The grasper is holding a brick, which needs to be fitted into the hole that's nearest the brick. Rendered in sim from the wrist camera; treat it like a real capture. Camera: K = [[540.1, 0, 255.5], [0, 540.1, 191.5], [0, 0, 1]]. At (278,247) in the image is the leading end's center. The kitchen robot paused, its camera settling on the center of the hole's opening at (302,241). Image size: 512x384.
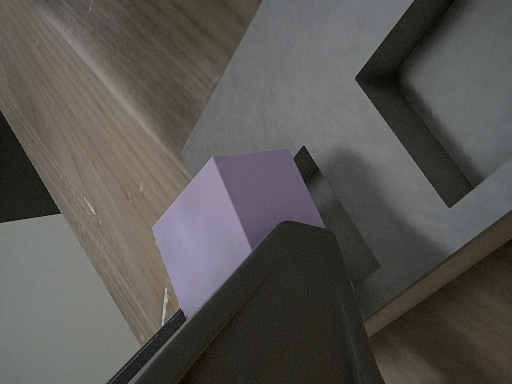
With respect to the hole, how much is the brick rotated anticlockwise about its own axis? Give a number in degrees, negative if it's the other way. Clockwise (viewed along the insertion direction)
-8.0
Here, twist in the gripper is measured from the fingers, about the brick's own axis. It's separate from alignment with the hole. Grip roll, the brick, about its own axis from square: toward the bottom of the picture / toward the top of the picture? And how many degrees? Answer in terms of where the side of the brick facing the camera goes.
1.1 degrees down
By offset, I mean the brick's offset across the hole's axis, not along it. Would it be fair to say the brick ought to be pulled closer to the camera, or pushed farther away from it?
pushed
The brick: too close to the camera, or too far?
Too close
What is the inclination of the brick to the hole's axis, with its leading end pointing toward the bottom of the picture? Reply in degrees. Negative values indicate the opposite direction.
0.0
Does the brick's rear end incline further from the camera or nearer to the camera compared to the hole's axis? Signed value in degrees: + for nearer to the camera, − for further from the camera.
0.3
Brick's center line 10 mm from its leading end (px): (242,256)
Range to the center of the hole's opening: 12.8 cm
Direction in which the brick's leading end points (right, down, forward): [0.78, -0.13, 0.61]
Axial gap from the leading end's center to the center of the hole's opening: 10 mm
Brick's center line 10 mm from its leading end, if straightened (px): (242,256)
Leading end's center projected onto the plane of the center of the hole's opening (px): (312,238)
